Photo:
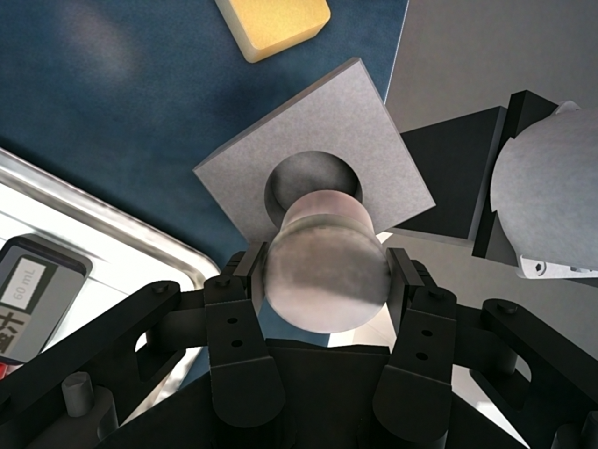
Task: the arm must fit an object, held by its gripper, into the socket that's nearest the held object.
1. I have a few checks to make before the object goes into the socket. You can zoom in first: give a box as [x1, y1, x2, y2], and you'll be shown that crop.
[230, 100, 470, 340]
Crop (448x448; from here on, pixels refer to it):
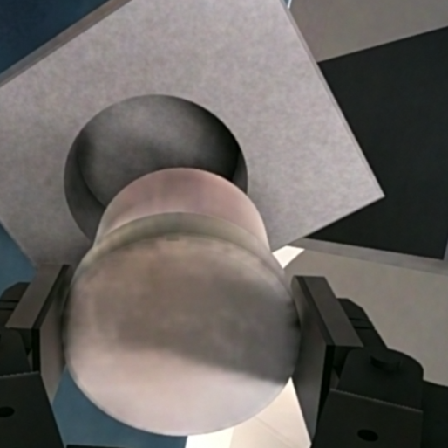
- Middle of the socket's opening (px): (155, 185)
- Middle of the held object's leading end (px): (180, 243)
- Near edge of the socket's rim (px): (156, 94)
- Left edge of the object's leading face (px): (99, 240)
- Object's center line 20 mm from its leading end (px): (180, 278)
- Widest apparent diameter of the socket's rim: 184 px
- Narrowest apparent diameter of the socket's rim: 171 px
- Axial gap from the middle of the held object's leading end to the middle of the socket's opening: 9 mm
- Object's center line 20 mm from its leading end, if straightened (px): (181, 278)
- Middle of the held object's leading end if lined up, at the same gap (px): (154, 197)
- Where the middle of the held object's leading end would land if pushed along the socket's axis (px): (180, 230)
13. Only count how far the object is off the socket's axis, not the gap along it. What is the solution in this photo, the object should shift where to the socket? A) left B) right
A
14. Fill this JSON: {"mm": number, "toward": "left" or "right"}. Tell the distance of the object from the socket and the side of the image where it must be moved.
{"mm": 8, "toward": "left"}
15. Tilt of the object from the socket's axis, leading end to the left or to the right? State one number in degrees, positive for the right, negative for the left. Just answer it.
1
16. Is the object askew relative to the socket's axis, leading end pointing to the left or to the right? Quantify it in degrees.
Right, 1 degree
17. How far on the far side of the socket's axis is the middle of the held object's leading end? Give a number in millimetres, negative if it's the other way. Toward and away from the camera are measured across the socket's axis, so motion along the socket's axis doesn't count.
14
